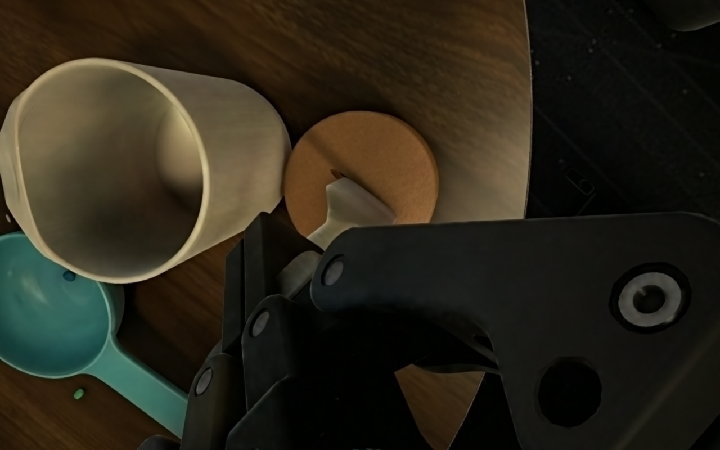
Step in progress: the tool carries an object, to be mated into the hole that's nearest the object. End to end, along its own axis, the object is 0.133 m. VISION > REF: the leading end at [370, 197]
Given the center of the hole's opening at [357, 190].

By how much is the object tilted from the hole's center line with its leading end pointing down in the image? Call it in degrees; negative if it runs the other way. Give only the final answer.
-1
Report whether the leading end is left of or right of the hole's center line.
right
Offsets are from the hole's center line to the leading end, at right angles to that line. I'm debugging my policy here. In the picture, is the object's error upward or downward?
Downward
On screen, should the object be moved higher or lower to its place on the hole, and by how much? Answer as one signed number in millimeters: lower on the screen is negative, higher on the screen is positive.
+3 mm
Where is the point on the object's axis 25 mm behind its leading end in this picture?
[359, 207]
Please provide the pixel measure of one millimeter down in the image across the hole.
2.1
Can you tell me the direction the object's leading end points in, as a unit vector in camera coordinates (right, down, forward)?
[0.19, -0.21, 0.96]
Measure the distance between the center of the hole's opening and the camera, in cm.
24.7 cm
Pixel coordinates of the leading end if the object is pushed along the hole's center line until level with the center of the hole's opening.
[371, 197]
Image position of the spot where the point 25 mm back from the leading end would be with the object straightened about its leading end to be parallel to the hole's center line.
[360, 206]
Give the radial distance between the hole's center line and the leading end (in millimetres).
7
